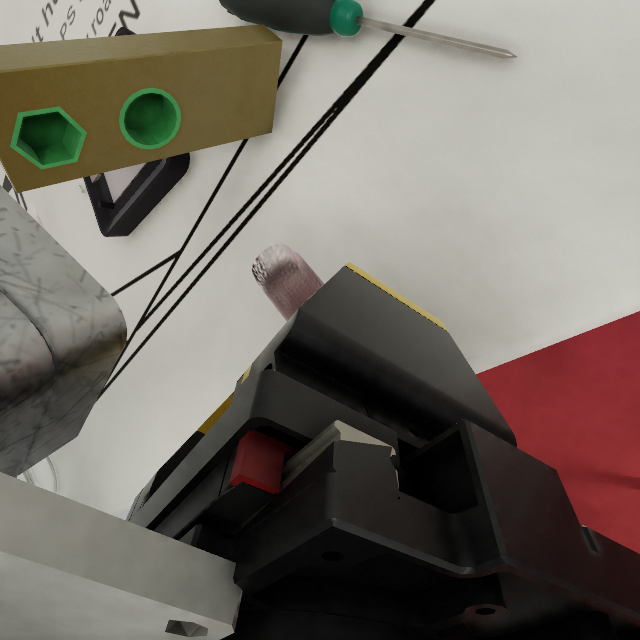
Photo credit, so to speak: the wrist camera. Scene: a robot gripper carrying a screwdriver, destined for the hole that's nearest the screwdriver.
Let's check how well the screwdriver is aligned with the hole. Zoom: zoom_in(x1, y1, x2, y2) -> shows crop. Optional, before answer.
zoom_in(80, 60, 350, 330)
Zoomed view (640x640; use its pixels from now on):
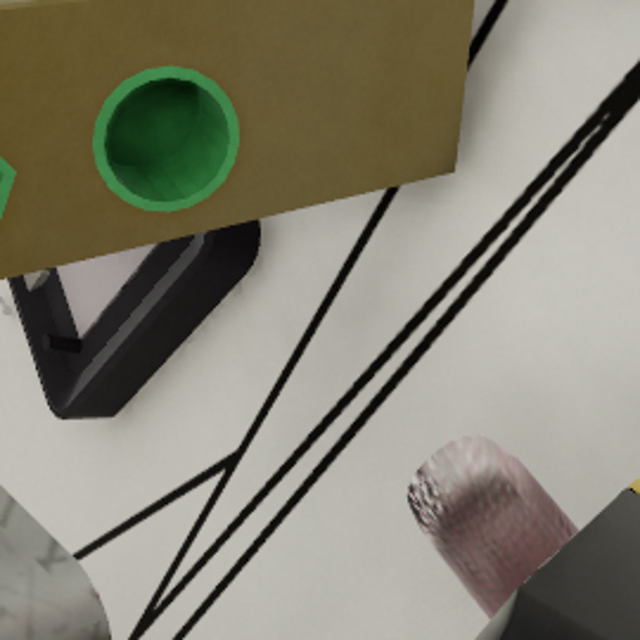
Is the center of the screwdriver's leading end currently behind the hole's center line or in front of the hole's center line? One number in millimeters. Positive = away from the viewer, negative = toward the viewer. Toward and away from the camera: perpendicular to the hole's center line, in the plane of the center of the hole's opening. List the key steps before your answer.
Leading end at [442, 463], hole at [169, 142]
Gap along the axis ≈ 91.9 mm
Pushed straight in, it lands at [170, 143]
Its miss has a component of 0.8 px away from the viewer
Scale that way ≈ 5.01 px/mm
Offset = 0.8 / 5.01 = 0.2 mm
Final answer: 0.2
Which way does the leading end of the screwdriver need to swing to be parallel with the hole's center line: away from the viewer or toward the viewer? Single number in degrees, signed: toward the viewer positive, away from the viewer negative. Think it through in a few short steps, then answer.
If it were straight, the screwdriver would be seen about 58° from end-on
It's seen about 66° from end-on
Its tail end leans 66 - 58 = 8° away from the viewer, so its leading end points toward the viewer
Final answer: -8
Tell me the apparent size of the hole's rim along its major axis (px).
126 px
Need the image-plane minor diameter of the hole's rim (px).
120 px
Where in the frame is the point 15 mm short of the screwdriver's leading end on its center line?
[500, 533]
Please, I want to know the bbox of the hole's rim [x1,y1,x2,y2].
[104, 77, 229, 202]
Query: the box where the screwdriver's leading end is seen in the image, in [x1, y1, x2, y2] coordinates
[401, 426, 482, 497]
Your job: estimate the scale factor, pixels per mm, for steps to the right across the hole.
5.3
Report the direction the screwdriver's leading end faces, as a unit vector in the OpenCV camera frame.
[-0.62, -0.75, 0.21]
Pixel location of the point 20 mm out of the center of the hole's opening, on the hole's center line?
[220, 202]
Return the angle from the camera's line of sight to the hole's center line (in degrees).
37 degrees
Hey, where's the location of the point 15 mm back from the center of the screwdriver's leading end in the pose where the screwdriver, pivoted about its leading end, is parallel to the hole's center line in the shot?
[498, 528]
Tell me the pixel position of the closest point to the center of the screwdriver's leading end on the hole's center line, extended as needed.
[442, 462]
